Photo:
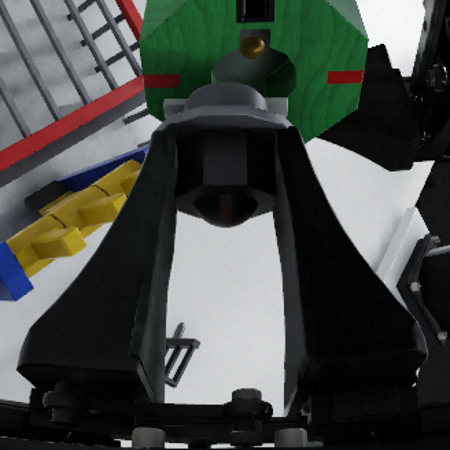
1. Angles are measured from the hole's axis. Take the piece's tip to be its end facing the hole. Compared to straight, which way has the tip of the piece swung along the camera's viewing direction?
Toward the camera
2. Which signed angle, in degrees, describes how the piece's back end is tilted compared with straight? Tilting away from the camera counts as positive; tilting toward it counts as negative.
+15.1°
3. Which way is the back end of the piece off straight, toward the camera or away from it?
Away from the camera, by 15.1°.
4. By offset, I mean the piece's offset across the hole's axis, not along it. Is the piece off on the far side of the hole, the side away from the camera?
Yes
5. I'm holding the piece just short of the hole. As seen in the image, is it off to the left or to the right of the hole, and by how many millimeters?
To the left, 9 mm
